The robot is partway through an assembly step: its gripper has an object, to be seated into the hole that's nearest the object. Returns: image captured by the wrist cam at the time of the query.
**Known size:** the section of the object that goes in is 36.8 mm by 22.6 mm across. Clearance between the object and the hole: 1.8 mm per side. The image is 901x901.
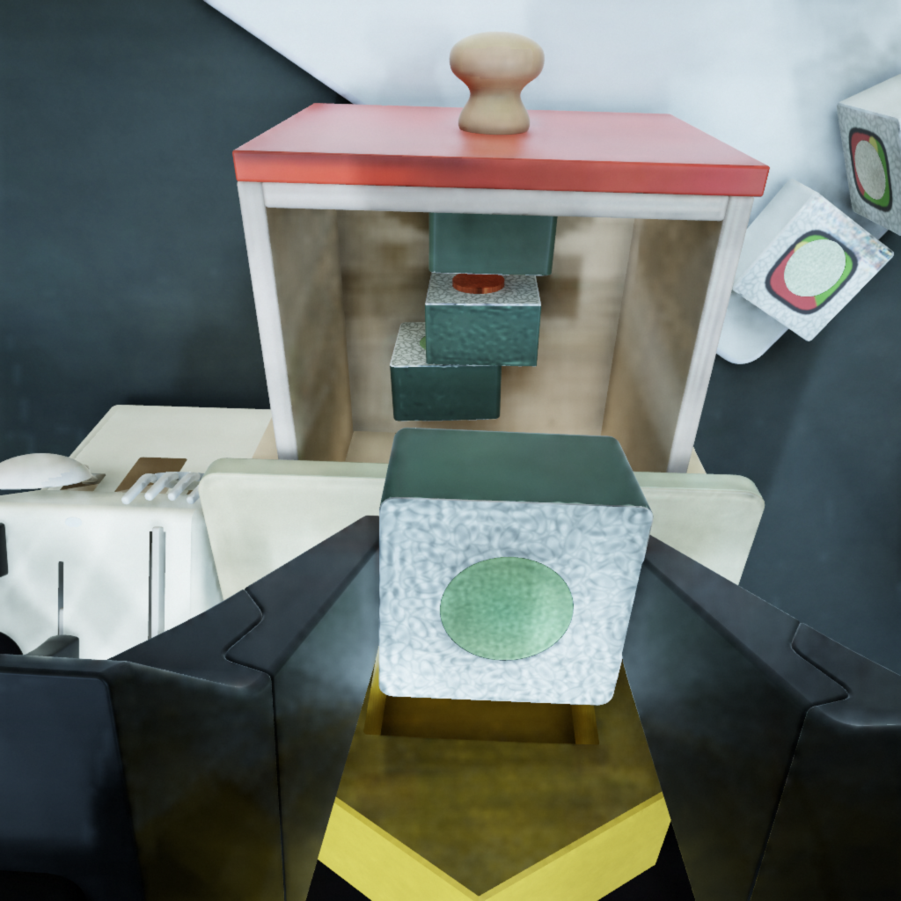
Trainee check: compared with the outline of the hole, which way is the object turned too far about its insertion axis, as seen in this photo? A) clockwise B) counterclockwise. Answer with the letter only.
B
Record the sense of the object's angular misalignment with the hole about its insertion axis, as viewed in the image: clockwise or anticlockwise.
anticlockwise
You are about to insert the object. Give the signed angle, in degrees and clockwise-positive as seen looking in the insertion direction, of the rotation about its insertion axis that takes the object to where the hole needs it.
+2°
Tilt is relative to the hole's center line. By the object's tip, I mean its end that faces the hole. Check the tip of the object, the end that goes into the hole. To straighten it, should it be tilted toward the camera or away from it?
Away from it
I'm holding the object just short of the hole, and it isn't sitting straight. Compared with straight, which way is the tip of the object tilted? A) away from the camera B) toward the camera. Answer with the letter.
B
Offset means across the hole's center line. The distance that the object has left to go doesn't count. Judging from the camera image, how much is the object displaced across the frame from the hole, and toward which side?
2 mm toward the right
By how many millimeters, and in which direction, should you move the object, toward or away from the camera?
4 mm away from the camera
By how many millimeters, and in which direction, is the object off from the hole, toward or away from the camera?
4 mm toward the camera
